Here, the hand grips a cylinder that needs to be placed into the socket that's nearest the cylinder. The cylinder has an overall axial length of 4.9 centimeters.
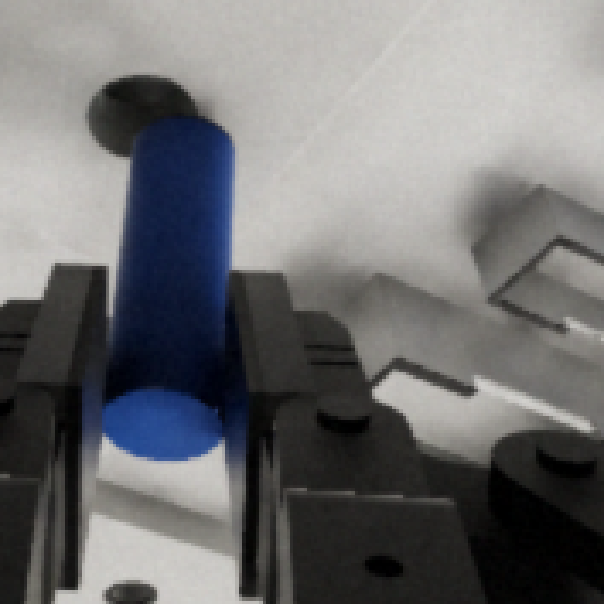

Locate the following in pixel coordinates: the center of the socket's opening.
[142, 118]
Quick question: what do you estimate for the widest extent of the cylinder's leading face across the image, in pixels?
103 px
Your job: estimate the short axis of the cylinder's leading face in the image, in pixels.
73 px
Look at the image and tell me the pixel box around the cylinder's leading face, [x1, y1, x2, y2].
[132, 111, 235, 186]
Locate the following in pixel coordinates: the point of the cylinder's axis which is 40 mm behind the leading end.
[166, 366]
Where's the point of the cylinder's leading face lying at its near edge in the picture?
[182, 111]
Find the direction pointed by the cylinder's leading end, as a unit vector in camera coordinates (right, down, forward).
[0.10, -0.64, 0.76]
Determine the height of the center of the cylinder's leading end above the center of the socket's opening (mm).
3 mm
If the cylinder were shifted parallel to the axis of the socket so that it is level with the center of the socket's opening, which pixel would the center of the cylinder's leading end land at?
[183, 139]
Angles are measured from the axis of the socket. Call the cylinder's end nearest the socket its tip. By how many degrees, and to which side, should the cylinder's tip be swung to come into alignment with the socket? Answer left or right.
5.9 degrees, left
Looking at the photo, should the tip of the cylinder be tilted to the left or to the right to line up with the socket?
To the left.
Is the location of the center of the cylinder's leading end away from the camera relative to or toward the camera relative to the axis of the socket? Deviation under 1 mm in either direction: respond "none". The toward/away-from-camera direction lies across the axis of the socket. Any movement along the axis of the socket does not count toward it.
Away
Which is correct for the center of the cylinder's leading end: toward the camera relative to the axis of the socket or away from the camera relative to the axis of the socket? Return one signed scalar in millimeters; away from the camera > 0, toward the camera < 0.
+5
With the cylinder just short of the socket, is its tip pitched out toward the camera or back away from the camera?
Out toward the camera
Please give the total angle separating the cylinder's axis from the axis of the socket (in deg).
6.5 degrees
